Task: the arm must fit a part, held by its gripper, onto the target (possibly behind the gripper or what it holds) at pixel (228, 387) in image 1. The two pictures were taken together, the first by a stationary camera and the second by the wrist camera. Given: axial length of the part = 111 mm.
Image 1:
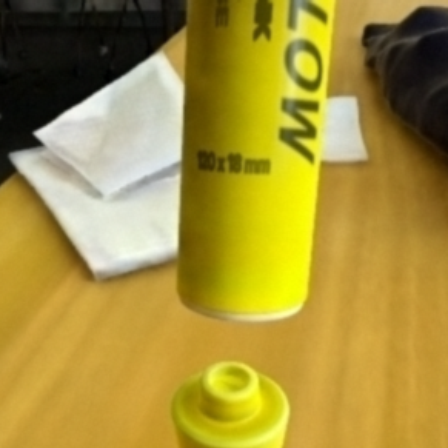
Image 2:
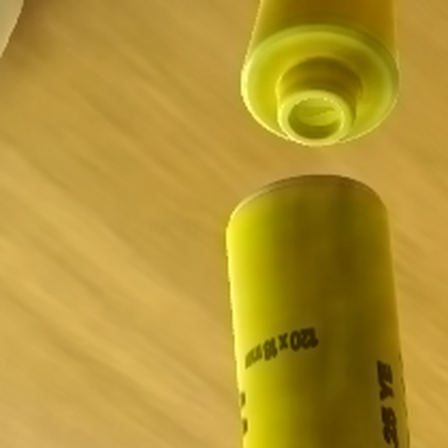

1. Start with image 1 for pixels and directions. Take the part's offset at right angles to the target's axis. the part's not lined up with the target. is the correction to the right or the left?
to the left

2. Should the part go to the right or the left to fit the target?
It should go to the left.

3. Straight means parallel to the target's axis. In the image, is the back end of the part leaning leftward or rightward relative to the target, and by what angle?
Rightward, 3°

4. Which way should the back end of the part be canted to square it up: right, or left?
It should be canted left.

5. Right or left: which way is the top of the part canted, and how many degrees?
Right, 3 degrees

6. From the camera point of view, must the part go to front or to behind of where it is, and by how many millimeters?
To front, 1.1 mm

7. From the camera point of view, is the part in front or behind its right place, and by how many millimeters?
Behind, 1.1 mm

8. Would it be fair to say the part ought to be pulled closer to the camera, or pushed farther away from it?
pulled

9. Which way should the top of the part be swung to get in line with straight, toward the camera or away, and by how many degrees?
Toward the camera, 14°

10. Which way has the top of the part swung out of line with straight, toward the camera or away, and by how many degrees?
Away from the camera, 14°

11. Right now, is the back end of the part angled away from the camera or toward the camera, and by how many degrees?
Away from the camera, 14 degrees
